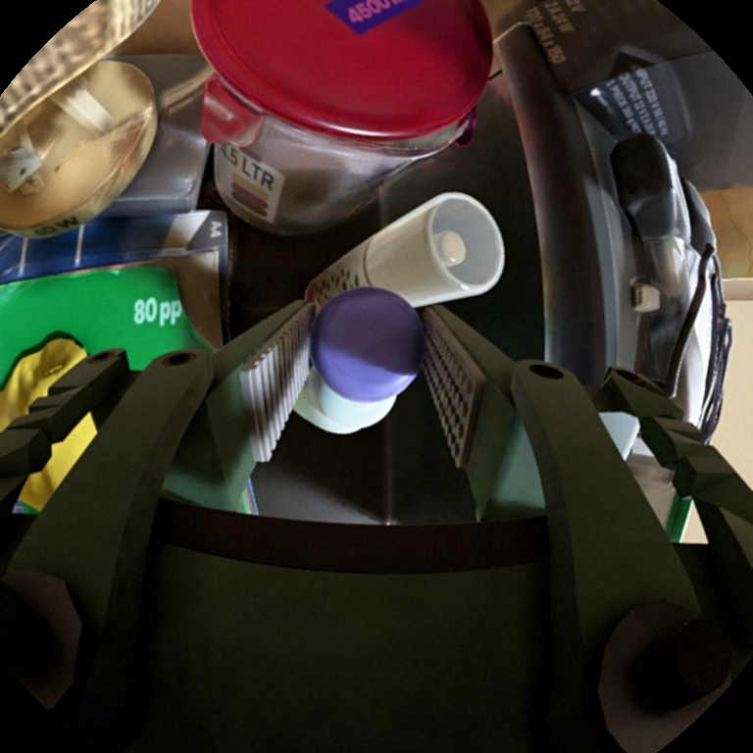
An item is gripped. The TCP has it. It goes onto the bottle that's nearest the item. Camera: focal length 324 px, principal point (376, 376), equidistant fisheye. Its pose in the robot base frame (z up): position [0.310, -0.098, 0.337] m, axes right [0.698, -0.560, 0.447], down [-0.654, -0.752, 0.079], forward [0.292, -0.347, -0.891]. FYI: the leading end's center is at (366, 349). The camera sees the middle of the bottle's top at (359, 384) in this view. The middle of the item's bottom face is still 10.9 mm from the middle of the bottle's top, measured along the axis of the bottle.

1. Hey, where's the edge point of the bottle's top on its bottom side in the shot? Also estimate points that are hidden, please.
(353, 428)
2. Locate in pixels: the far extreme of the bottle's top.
(397, 388)
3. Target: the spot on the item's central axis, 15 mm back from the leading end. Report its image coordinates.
(367, 338)
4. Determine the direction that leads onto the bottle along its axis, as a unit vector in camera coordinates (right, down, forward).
[-0.45, -0.08, 0.89]
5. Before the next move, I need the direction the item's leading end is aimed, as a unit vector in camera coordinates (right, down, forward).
[-0.04, 0.18, 0.98]
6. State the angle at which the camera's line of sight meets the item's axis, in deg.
15 deg
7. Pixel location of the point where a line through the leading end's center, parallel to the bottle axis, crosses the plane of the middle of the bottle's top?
(356, 349)
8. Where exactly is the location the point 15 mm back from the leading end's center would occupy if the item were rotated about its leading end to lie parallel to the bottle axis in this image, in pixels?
(384, 349)
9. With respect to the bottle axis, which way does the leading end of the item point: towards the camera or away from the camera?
away
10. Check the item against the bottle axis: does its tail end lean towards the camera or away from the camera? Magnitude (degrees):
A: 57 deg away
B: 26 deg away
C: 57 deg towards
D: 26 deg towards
D
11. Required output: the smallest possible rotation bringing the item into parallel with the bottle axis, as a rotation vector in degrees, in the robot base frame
[27, 8, 0]
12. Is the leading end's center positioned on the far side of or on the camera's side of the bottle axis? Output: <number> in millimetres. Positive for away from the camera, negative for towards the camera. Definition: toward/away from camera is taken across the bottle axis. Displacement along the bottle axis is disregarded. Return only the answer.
-3.7
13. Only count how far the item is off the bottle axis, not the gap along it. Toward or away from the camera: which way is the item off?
Toward the camera
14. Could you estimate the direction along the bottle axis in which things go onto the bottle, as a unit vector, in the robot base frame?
[0.00, 0.00, -1.00]
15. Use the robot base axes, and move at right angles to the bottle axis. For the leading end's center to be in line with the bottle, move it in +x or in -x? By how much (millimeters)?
-x, 8.1 mm
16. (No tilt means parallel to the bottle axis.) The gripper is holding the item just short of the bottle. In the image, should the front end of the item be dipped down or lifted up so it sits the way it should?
up
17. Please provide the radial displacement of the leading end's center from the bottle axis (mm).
15.0 mm
